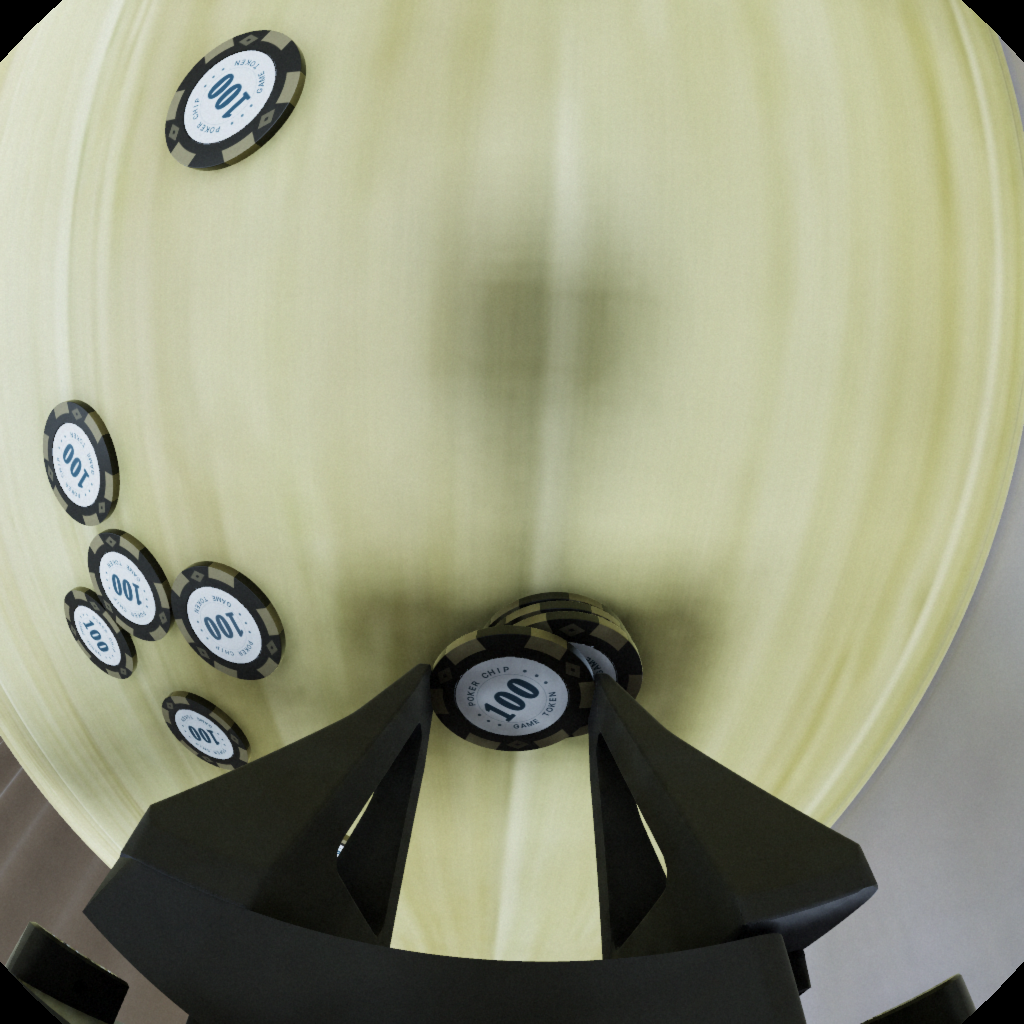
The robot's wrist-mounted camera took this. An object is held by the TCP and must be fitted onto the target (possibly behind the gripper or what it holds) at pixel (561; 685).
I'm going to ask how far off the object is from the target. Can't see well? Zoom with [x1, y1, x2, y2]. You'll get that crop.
[210, 500, 680, 970]
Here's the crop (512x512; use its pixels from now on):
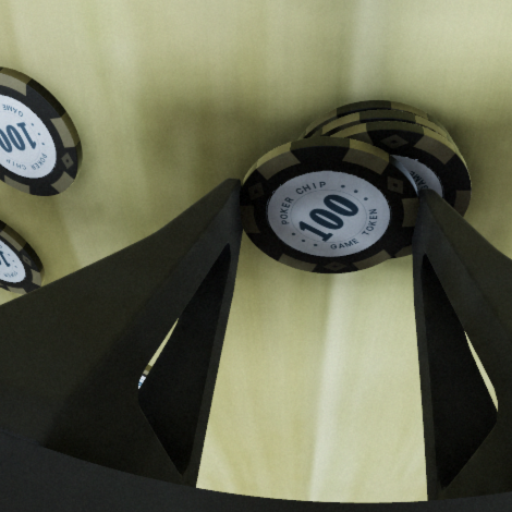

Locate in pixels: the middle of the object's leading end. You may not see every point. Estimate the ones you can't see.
(328, 207)

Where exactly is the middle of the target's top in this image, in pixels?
(383, 202)

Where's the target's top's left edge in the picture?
(293, 203)

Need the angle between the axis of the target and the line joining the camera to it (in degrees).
43

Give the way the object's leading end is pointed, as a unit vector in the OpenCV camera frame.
[0.03, -0.37, 0.93]

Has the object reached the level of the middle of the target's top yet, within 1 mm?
yes

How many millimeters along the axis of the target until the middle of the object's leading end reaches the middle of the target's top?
1 mm

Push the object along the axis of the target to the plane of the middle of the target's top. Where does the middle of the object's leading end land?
(329, 205)

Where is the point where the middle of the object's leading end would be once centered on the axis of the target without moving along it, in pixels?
(383, 204)

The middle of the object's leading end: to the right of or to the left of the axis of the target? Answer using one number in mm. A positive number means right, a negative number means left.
-12

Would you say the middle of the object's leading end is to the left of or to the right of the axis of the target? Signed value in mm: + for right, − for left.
-12

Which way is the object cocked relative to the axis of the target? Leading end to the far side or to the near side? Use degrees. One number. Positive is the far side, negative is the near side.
0

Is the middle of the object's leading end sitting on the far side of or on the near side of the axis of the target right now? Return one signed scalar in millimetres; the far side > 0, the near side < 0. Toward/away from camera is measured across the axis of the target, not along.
1

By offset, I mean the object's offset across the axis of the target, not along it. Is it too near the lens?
No
